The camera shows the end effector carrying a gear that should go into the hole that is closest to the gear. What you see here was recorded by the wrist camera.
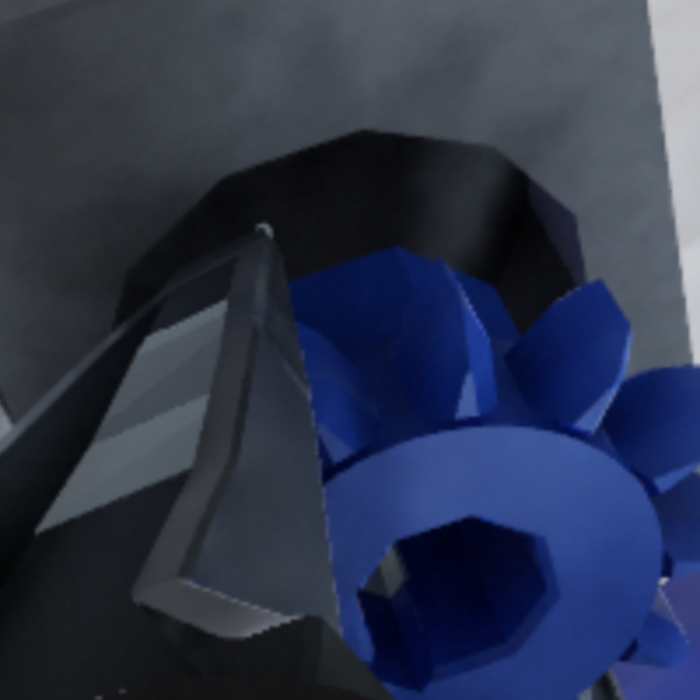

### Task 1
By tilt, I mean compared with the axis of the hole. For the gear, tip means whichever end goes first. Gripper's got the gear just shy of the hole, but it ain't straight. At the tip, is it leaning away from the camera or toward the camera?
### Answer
Away
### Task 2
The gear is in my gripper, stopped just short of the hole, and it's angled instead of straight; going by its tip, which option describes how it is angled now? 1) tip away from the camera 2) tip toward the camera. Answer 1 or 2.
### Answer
1
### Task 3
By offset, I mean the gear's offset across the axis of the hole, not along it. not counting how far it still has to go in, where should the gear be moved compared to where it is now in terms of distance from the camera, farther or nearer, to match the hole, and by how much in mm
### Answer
nearer, 2.5 mm
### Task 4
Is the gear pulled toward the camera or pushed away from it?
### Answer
pushed
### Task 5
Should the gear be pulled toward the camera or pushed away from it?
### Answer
pulled
